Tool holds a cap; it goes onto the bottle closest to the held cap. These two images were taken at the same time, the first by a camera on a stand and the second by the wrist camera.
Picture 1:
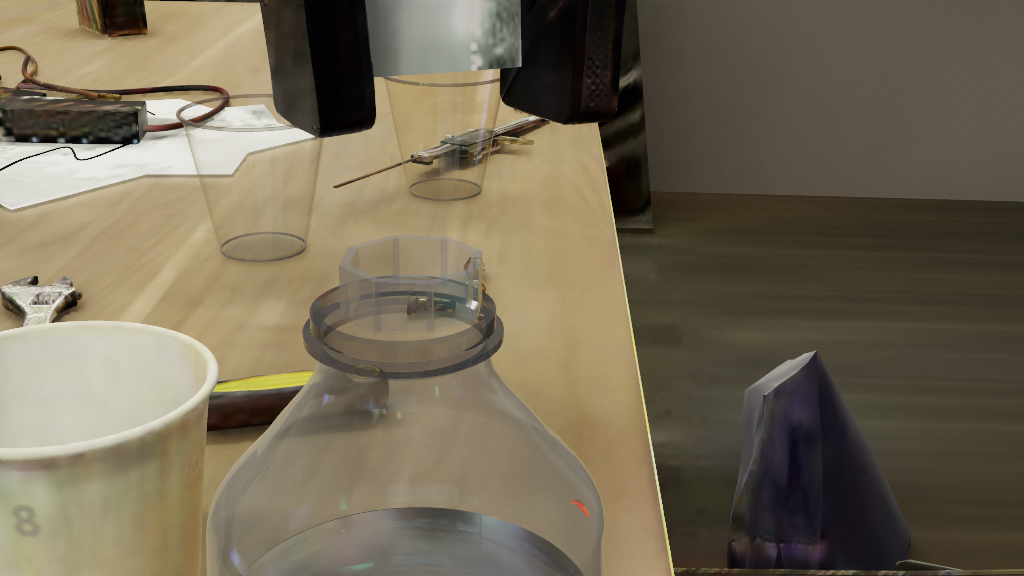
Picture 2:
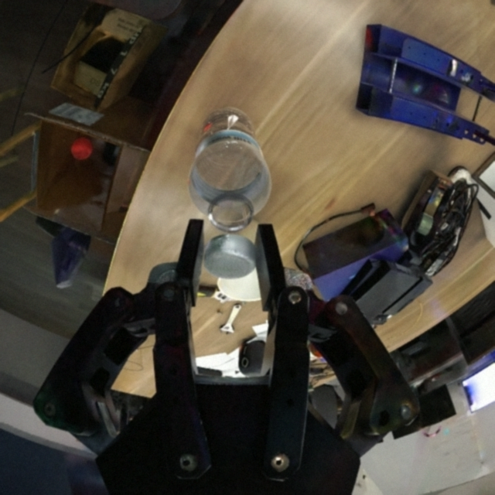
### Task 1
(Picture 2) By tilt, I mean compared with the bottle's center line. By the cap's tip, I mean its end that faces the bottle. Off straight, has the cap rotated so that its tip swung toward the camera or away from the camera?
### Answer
Toward the camera
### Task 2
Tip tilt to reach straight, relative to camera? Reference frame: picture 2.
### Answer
11.3° away from the camera.
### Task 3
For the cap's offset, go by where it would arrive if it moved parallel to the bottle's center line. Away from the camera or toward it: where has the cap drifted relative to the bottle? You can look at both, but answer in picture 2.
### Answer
Toward it
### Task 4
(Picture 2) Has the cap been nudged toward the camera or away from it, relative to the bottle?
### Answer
Toward it
